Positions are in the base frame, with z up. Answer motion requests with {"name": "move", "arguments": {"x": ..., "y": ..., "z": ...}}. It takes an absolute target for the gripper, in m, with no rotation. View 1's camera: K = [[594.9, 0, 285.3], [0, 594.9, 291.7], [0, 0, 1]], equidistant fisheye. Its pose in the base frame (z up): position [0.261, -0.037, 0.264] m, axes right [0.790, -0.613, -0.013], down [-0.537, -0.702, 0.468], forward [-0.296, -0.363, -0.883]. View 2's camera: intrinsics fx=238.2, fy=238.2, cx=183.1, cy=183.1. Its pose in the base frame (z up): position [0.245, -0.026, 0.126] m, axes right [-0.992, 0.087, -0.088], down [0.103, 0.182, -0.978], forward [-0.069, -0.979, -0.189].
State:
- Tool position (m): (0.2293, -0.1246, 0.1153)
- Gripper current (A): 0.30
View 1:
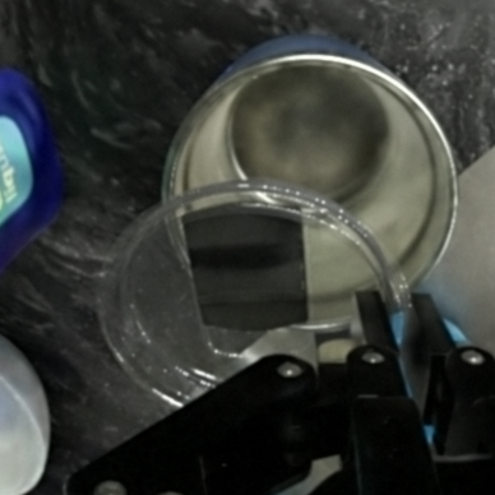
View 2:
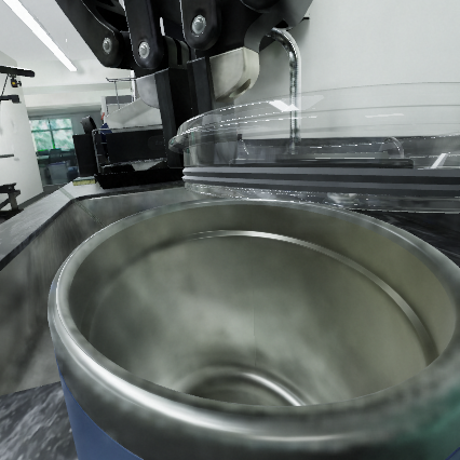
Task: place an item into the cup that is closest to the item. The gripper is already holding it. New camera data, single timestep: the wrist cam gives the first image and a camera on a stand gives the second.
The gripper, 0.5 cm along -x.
{"name": "move", "arguments": {"x": 0.2243, "y": -0.1246, "z": 0.1153}}

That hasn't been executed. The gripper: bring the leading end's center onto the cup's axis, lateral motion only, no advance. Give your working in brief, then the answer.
Now at (0.2293, -0.1246, 0.1153)
Move by (0.0291, 0.0102, 0.0000)
x: 0.2293 + 0.0291 = 0.2584
y: -0.1246 + 0.0102 = -0.1144
z: 0.1153 + 0.0000 = 0.1153
=> {"name": "move", "arguments": {"x": 0.2584, "y": -0.1144, "z": 0.1153}}
